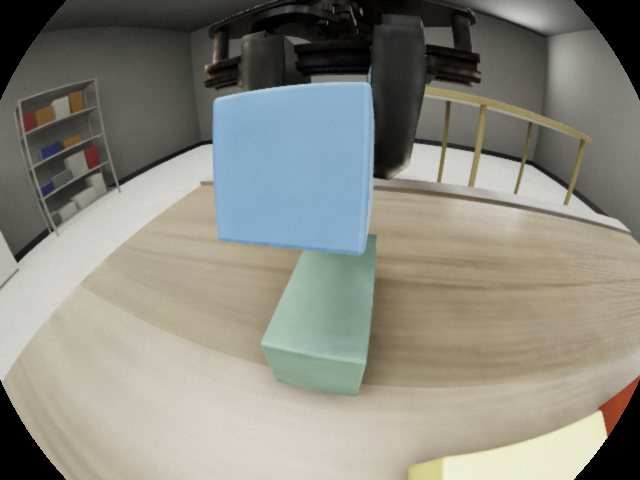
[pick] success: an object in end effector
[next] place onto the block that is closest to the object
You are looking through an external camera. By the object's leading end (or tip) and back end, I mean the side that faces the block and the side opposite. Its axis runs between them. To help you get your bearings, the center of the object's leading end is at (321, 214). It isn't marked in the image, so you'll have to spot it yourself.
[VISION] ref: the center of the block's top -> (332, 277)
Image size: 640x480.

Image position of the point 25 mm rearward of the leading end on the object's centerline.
(323, 128)

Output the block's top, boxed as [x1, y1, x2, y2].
[257, 227, 377, 364]

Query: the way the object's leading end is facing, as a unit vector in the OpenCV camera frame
[-0.02, 0.95, 0.31]

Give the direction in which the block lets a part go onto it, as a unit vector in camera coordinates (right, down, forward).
[0.03, 0.83, 0.56]

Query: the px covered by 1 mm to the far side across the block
2.0

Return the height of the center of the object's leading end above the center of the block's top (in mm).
23.8 mm

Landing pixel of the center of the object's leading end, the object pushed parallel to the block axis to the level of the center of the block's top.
(323, 275)

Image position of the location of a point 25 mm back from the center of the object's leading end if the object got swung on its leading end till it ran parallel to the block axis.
(318, 127)

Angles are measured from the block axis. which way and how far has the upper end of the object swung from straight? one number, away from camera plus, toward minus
+15.9°

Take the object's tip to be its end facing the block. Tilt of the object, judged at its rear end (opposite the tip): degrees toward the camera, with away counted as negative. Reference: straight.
-15.9°

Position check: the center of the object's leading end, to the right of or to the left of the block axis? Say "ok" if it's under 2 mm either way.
left

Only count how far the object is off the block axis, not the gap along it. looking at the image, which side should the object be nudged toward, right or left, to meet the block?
right

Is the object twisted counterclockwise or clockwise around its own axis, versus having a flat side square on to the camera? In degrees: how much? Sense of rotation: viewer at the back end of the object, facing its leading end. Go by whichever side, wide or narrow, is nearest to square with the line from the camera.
clockwise, 12.8°

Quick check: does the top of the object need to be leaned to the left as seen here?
Yes.

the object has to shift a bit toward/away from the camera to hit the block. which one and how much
toward, 0.9 mm
